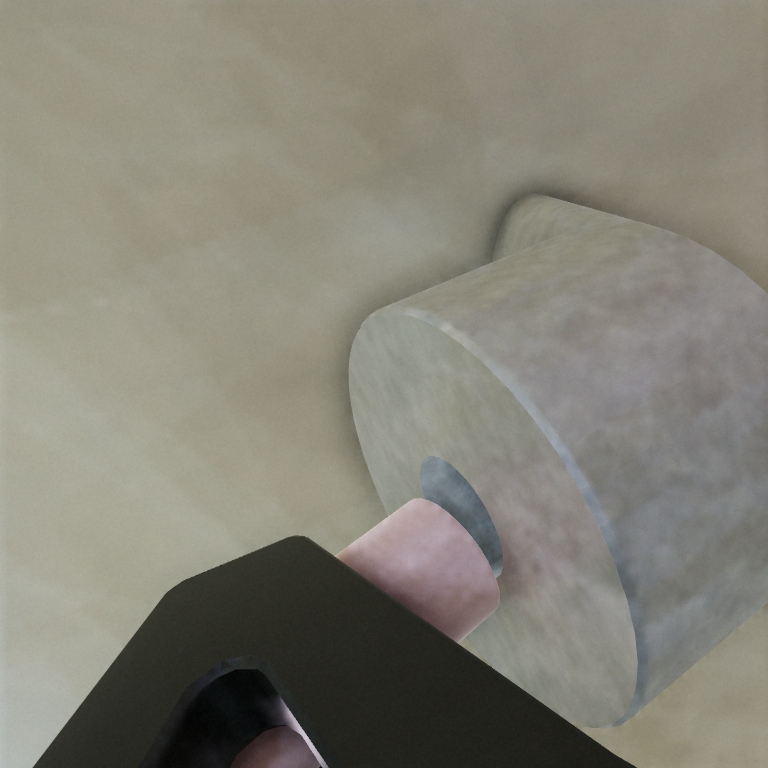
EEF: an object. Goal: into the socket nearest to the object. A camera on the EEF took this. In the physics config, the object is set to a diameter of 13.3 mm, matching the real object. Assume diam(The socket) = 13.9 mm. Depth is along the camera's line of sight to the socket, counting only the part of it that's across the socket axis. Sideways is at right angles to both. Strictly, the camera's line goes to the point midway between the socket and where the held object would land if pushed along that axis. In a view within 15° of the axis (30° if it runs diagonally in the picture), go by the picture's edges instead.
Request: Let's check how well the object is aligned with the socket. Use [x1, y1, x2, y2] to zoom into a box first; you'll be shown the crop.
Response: [330, 370, 660, 700]
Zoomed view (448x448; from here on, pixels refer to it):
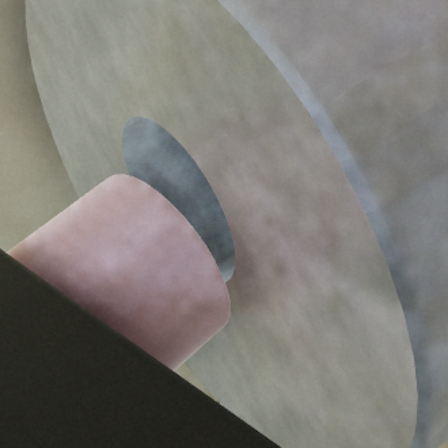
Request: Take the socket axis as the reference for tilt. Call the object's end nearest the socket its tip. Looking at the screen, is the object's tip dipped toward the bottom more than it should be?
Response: No
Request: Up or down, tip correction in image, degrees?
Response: Down 7°
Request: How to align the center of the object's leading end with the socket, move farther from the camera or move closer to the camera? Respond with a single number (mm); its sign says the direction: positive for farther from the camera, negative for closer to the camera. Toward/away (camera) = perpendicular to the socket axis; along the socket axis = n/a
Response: 0.4
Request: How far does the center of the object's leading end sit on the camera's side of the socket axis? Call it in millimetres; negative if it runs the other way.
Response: 0.4
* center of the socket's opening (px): [174, 199]
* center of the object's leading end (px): [168, 246]
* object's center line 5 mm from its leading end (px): [117, 287]
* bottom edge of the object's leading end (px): [225, 323]
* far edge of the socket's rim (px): [148, 217]
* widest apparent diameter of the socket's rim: 189 px
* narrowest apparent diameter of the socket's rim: 69 px
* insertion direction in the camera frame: [0.84, -0.39, 0.37]
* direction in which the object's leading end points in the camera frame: [0.78, -0.48, 0.40]
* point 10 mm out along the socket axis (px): [63, 265]
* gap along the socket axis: 2.5 mm
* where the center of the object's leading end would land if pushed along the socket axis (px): [195, 230]
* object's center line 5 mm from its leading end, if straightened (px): [112, 280]
